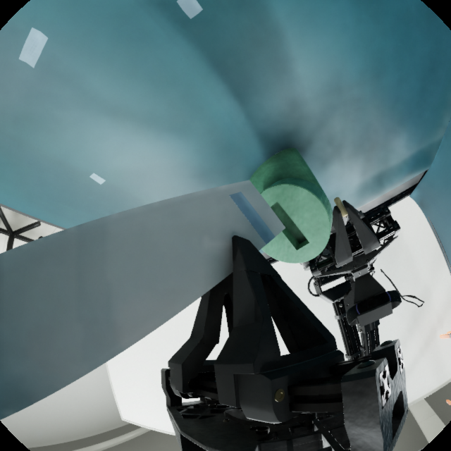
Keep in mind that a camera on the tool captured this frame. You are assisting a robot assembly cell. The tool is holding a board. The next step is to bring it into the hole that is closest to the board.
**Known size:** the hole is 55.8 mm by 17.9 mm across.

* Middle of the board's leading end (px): (261, 208)
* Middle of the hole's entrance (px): (287, 226)
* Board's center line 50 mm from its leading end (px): (230, 223)
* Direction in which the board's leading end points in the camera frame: [0.59, -0.28, 0.76]
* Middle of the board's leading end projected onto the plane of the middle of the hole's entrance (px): (272, 198)
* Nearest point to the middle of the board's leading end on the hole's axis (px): (278, 240)

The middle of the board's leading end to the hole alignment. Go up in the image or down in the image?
Down

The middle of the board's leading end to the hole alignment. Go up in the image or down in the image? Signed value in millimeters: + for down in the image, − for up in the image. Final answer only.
27.5

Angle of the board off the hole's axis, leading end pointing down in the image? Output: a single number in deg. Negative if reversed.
5

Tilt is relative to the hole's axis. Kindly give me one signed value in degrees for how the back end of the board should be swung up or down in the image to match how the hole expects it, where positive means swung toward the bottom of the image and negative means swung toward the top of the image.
+5°

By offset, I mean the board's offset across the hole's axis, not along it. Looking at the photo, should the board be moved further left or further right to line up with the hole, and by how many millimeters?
Further right, 19.7 mm

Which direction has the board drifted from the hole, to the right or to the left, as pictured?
It has drifted to the left.

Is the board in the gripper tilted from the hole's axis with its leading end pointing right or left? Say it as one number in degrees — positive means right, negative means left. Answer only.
5

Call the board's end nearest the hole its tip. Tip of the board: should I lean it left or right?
Left.
